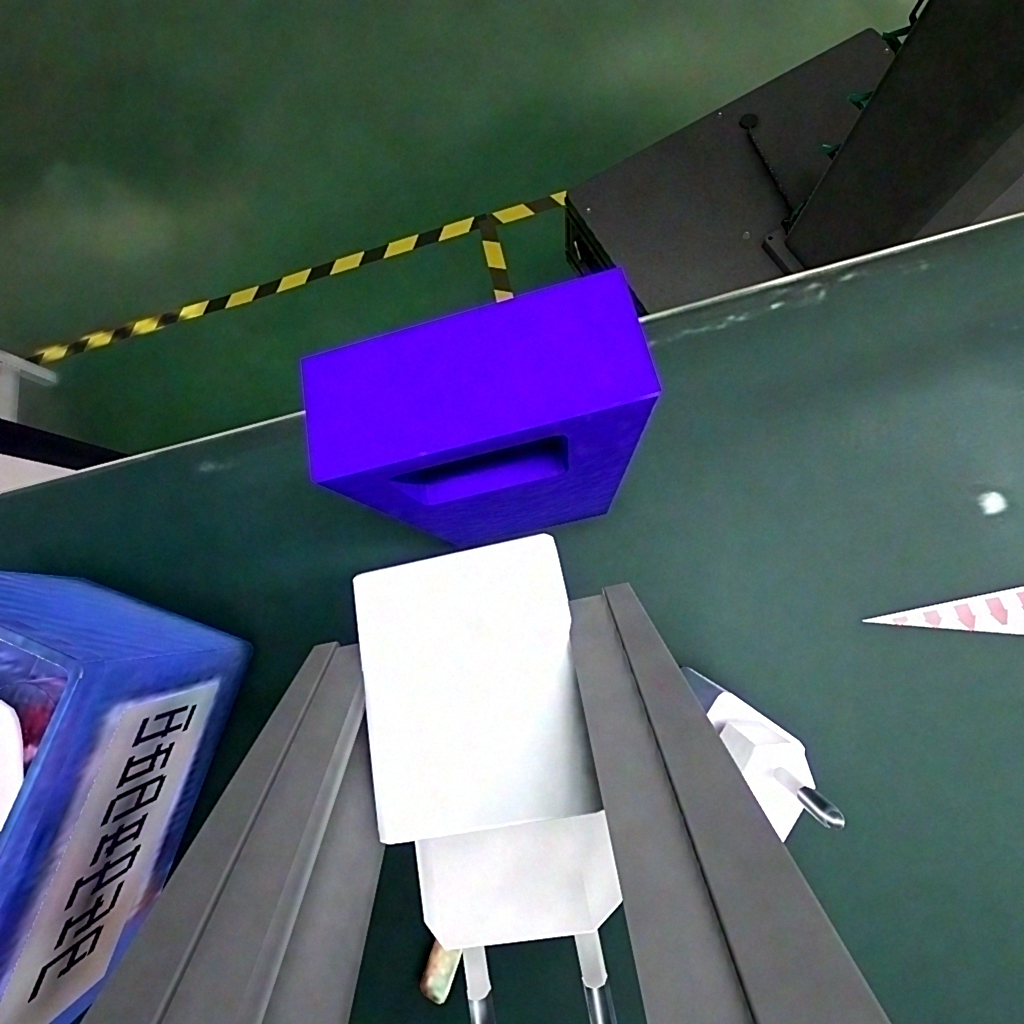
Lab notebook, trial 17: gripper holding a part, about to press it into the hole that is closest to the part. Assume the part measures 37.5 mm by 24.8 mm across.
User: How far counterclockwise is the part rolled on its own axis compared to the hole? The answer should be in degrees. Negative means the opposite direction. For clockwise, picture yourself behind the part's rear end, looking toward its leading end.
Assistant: -0.1

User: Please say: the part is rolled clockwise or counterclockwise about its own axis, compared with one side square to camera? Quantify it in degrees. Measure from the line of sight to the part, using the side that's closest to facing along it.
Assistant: counterclockwise, 13.8°

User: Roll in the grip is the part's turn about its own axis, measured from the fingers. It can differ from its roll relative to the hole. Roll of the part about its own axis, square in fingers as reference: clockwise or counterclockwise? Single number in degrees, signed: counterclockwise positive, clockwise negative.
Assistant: 0.4

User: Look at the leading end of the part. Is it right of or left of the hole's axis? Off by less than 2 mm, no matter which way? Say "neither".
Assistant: left

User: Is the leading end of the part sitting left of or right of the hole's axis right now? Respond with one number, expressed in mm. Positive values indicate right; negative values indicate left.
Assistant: -8.0

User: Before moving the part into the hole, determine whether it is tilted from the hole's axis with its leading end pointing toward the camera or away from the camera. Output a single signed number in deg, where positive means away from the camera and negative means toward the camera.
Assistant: 0.2

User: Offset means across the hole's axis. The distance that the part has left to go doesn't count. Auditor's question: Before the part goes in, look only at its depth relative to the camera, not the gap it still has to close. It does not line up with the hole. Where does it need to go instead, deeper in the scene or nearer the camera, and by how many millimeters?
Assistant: Deeper in the scene, 4.1 mm

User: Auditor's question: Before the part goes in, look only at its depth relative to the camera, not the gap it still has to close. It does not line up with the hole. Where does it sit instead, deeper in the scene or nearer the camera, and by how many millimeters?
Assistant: Nearer the camera, 4.1 mm
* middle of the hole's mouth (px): (486, 475)
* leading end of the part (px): (464, 560)
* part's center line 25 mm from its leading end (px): (486, 689)
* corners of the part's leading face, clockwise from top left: (346, 576), (550, 530), (556, 548), (403, 581)
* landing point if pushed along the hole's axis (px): (449, 475)
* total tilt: 0.5°
